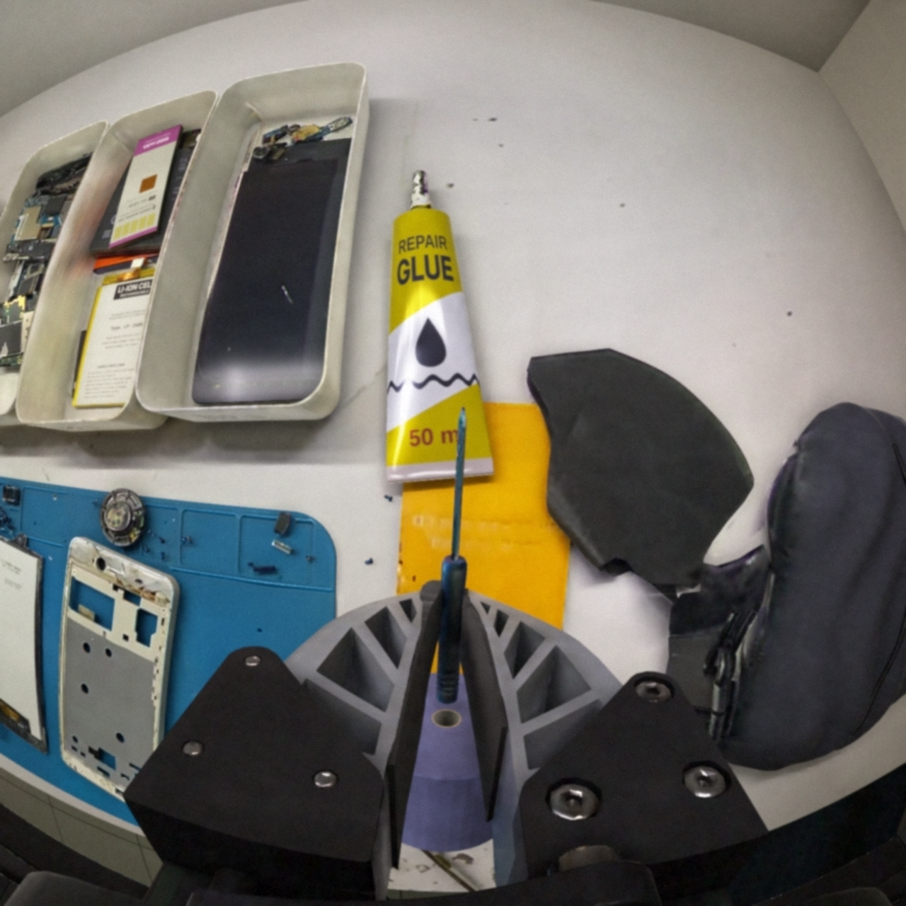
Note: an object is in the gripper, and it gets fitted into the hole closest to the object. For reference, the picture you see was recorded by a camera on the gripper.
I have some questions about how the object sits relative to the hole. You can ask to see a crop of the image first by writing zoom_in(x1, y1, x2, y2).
zoom_in(380, 600, 530, 750)
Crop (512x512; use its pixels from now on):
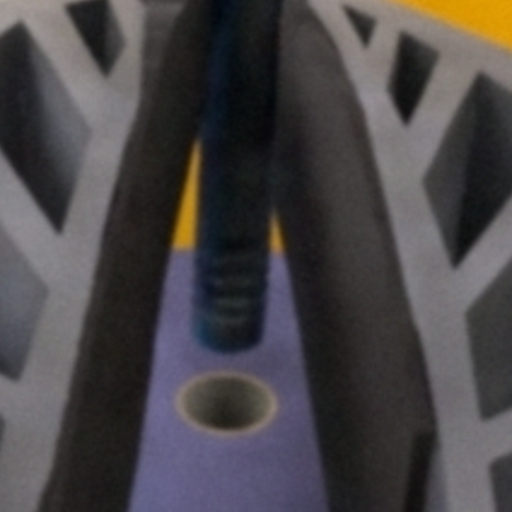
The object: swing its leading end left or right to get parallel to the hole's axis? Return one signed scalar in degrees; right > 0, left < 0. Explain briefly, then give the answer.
Leading end at [227, 334]
30 mm back along its center line: [244, 40]
If it were straight, that would be at [246, 23]
The difference has a component of 0.3 px left
At about 13.5 px/mm, that's 0.3 / 13.5 = 0.0 mm
Its back end leans asin(0.0 / 30) = 0° that way
So: 0
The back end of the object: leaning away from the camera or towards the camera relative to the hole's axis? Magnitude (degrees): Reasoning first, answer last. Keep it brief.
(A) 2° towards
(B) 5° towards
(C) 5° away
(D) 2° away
Leading end at [227, 334]
30 mm back along its center line: [244, 40]
If it were straight, that would be at [246, 23]
The difference has a component of 15.8 px towards the camera
At about 6.07 px/mm, that's 15.8 / 6.07 = 2.6 mm
Its back end leans asin(2.6 / 30) = 5° that way, so its leading end points away from the camera
So: B
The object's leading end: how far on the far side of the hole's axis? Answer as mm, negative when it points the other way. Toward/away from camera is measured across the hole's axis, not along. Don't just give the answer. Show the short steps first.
Leading end at [227, 334], hole at [226, 402]
Gap along the axis ≈ 7.5 mm
Pushed straight in, it lands at [223, 400]
Its miss has a component of 2.3 px away from the camera
Scale that way ≈ 7.29 px/mm
Offset = 2.3 / 7.29 = 0.3 mm
So: 0.3
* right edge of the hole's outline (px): [270, 405]
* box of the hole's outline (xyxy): [182, 376, 270, 430]
